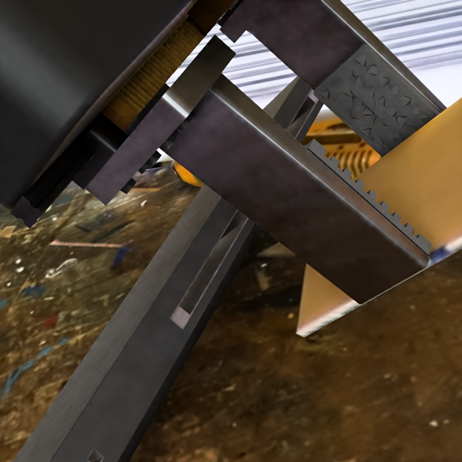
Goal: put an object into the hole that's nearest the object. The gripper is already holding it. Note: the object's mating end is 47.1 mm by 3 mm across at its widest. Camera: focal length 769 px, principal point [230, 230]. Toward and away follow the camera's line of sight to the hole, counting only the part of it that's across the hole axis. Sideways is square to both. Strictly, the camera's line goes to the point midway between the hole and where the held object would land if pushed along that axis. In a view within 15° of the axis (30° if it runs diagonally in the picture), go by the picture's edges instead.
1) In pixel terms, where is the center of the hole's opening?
[215, 258]
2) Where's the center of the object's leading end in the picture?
[307, 270]
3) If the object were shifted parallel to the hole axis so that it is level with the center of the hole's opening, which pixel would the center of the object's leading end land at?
[262, 300]
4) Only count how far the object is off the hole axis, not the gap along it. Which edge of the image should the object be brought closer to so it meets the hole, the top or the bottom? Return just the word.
top
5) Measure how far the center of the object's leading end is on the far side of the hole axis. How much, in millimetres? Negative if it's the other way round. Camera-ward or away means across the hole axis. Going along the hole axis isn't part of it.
6
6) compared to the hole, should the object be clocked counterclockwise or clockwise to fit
clockwise
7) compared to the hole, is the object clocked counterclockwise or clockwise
counterclockwise
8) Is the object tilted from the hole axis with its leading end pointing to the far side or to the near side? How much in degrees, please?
far side, 0.6°
